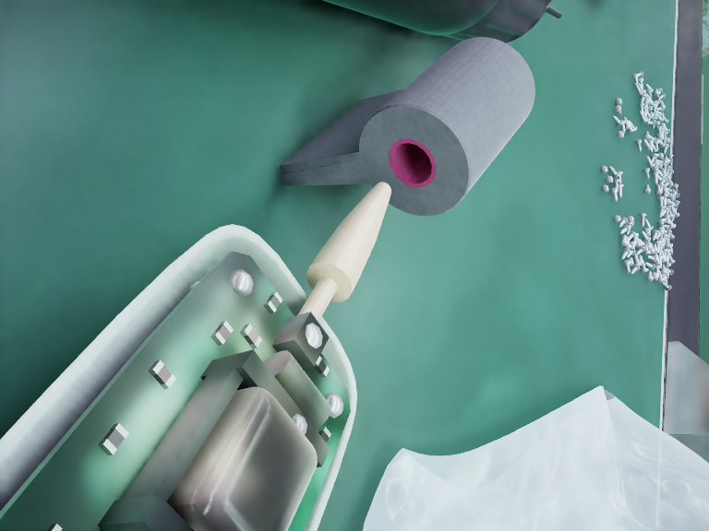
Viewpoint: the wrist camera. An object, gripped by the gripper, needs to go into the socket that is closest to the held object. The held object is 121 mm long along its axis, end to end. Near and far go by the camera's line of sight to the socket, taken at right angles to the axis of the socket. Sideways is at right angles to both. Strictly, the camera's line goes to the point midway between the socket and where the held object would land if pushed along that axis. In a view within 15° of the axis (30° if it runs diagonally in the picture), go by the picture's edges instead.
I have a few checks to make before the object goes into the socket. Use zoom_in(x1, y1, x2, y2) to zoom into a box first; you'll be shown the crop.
zoom_in(220, 80, 440, 300)
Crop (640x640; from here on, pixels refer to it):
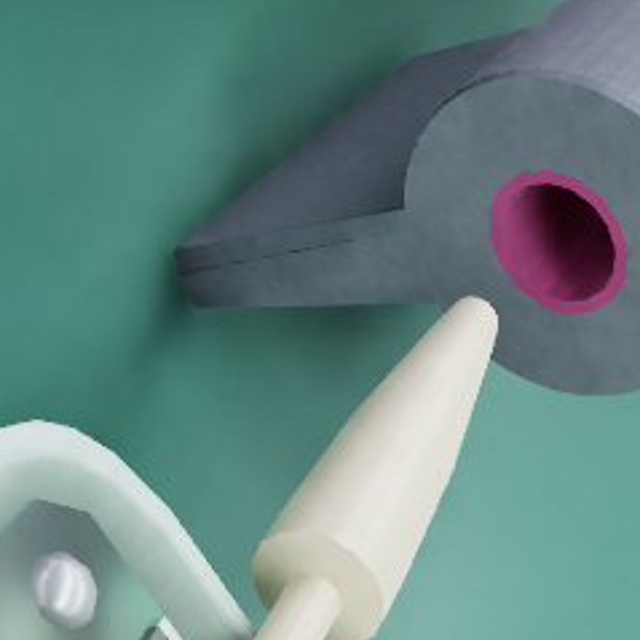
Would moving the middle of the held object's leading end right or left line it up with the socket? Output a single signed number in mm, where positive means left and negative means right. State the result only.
-0.4
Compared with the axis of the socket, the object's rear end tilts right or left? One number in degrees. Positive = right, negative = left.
8
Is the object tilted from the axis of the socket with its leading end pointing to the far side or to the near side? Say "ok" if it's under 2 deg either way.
far side
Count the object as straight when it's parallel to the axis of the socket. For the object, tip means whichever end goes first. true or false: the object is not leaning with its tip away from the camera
false
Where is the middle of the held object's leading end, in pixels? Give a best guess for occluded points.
(475, 318)
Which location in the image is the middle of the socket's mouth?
(557, 243)
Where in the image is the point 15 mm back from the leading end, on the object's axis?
(385, 473)
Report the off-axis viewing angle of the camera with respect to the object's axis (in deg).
35 deg
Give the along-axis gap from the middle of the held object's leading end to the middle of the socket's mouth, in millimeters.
9.5 mm
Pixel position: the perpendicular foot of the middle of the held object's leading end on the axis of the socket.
(482, 321)
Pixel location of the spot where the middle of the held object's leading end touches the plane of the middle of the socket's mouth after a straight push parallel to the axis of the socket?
(550, 240)
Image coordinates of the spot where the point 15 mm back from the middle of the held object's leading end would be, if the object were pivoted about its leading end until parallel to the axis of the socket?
(336, 462)
